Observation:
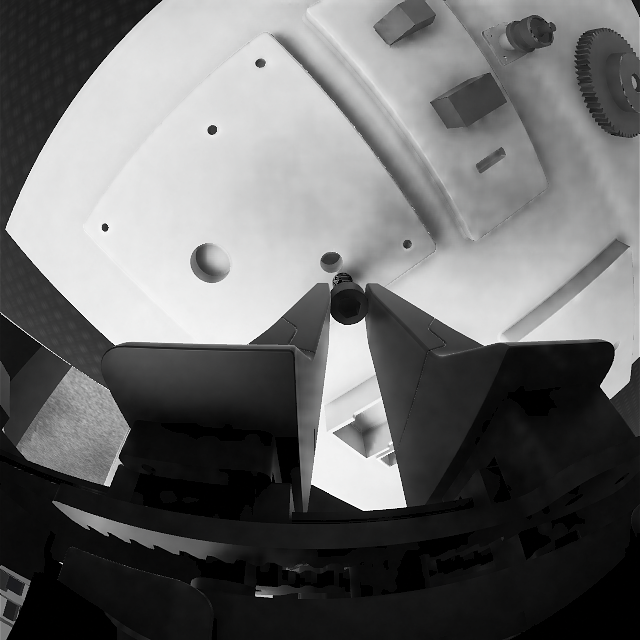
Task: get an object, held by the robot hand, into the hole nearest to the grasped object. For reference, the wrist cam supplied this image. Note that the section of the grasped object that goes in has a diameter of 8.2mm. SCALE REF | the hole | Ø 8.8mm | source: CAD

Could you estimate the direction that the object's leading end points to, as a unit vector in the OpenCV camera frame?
[-0.02, -0.41, 0.91]

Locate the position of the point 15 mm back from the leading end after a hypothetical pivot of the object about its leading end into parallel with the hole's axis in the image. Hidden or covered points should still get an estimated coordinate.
[347, 298]

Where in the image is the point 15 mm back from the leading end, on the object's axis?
[345, 294]

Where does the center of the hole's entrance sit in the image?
[331, 262]

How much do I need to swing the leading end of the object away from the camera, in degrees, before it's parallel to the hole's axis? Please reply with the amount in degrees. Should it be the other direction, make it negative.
-7

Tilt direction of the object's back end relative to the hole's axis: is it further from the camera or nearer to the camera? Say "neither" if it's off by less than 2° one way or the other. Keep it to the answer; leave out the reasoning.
Nearer

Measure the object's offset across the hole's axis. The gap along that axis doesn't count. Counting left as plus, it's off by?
-2.0 mm

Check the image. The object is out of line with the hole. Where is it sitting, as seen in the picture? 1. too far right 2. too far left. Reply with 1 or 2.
1

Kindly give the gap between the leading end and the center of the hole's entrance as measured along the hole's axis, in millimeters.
1.8

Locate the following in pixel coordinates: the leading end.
[342, 281]

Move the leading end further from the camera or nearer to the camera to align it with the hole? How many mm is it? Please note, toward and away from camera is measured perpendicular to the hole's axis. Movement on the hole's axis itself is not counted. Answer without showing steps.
8.7 mm nearer

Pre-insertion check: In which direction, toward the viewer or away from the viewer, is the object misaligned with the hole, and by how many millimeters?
Away from the viewer, 8.7 mm

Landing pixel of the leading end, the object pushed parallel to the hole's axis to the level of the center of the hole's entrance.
[341, 280]
